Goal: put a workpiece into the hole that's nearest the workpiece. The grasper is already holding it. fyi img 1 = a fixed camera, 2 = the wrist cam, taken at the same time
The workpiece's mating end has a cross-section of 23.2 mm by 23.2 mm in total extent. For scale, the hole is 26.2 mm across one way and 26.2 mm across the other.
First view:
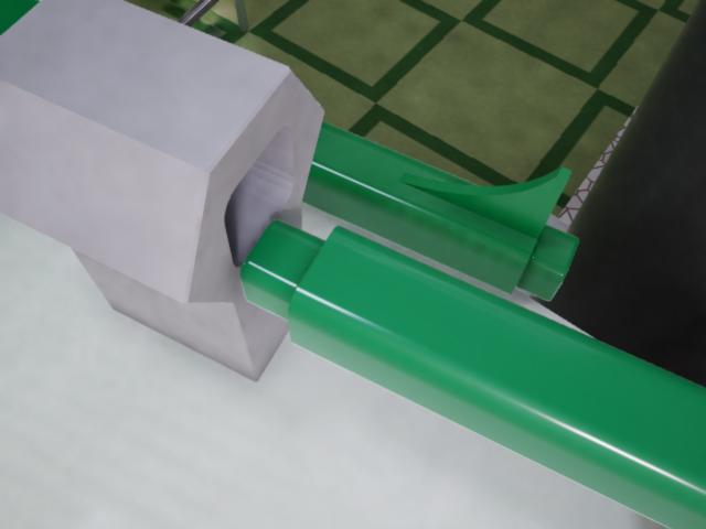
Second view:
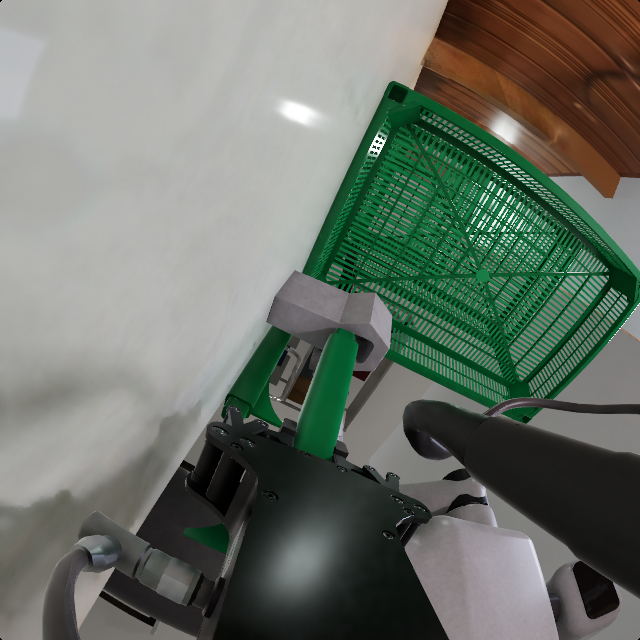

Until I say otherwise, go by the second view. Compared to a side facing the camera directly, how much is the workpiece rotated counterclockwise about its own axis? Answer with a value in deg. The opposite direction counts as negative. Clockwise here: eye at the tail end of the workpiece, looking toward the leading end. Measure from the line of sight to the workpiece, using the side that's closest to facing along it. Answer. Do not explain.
-9
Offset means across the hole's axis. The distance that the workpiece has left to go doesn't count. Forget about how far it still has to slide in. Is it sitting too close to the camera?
Yes
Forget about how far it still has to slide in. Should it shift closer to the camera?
No
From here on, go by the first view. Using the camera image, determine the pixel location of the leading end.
(259, 259)
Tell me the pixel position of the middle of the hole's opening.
(262, 198)
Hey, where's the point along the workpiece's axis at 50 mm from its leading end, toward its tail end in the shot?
(470, 357)
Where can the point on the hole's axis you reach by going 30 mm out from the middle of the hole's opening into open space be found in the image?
(391, 256)
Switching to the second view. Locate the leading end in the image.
(343, 337)
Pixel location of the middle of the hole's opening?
(354, 348)
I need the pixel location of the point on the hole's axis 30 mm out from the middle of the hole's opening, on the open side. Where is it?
(349, 372)
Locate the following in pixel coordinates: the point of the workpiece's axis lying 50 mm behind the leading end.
(331, 380)
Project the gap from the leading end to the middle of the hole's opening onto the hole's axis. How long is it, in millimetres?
2 mm
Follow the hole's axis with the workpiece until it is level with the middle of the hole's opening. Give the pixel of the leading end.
(344, 335)
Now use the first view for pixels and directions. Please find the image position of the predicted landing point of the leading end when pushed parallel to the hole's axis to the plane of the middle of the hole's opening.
(250, 255)
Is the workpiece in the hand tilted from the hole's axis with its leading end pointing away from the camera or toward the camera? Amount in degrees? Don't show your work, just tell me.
0°
